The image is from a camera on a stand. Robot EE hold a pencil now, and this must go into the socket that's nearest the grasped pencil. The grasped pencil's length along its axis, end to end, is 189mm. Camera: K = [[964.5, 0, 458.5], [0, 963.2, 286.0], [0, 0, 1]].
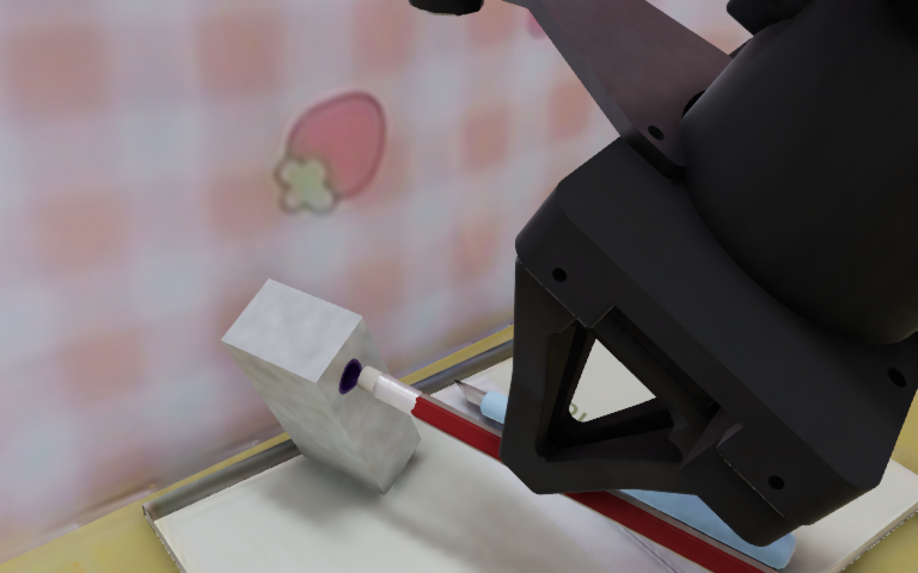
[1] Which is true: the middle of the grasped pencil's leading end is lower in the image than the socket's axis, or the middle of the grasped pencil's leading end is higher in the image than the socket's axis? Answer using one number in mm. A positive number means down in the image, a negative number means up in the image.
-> -2
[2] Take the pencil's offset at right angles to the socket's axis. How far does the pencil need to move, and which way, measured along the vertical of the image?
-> 2 mm toward the bottom
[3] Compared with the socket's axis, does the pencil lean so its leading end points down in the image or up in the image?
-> Up
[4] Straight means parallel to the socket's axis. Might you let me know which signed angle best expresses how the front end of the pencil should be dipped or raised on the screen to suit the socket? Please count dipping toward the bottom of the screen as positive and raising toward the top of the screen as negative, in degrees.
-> +3°
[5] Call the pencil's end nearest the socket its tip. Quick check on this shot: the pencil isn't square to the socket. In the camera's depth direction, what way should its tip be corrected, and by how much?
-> Away from the camera, 2°
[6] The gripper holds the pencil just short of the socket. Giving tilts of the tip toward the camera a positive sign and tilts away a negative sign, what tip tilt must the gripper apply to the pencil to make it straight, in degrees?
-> -2°
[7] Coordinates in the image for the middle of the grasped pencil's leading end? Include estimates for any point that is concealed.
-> (363, 375)
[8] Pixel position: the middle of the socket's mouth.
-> (350, 376)
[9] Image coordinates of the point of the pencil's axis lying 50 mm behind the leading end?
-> (517, 455)
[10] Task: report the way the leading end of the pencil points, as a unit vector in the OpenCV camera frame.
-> [-0.84, -0.37, 0.40]
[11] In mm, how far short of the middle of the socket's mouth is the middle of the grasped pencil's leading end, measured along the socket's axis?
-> 3 mm
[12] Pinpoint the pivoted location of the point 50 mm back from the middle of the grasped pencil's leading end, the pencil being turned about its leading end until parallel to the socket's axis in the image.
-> (520, 444)
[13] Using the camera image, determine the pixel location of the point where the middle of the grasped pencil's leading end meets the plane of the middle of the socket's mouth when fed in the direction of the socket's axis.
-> (355, 372)
